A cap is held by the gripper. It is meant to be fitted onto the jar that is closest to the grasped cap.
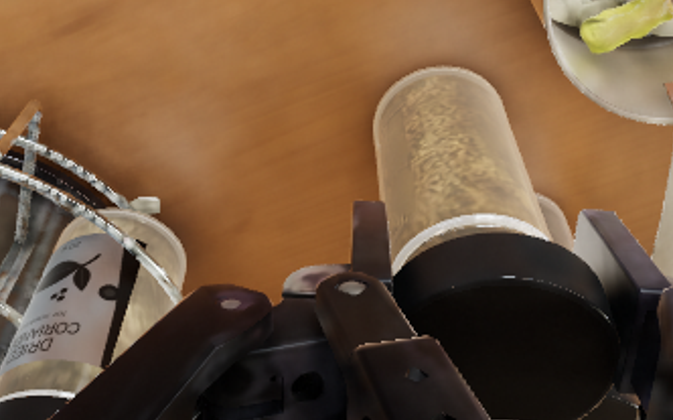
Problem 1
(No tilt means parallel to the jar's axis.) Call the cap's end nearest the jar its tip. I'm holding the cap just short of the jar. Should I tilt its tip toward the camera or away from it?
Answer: Toward the camera.
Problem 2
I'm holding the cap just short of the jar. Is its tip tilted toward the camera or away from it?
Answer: Away from the camera.
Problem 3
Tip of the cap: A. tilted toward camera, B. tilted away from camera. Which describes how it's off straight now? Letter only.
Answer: B
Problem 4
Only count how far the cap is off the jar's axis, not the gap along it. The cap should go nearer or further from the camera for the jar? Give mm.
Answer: Further, 22.7 mm.
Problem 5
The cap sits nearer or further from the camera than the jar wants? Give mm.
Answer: Nearer, 22.7 mm.
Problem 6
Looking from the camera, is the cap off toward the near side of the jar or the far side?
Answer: Near side
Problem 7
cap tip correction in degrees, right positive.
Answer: -4
